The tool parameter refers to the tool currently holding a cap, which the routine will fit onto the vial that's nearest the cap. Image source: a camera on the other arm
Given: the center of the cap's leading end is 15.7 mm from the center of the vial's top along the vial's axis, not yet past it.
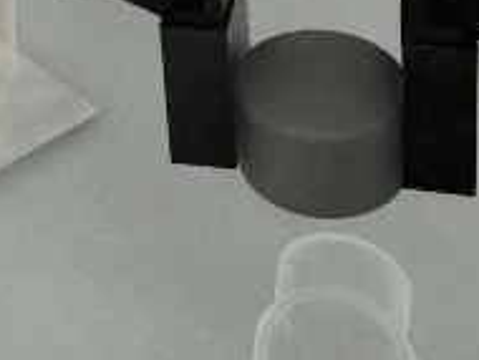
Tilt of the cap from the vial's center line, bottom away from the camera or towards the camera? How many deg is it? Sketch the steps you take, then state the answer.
If it were straight, the cap would be seen about 51° from end-on
It's seen about 48° from end-on
Its back end leans 51 - 48 = 3° towards the camera, so its bottom points away from the camera
Answer: 3 deg away
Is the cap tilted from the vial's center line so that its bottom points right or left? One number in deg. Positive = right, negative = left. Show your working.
Bottom at (322, 160)
10 mm back along its center line: (320, 93)
If it were straight, that would be at (328, 91)
The difference has a component of 8.4 px left
At about 8.82 px/mm, that's 8.4 / 8.82 = 1.0 mm
Its back end leans asin(1.0 / 10) = 6° that way, so its bottom points right
Answer: 6
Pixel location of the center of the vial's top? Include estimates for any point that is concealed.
(344, 271)
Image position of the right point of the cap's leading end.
(411, 171)
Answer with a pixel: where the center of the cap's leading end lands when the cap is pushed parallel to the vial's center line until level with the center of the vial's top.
(312, 260)
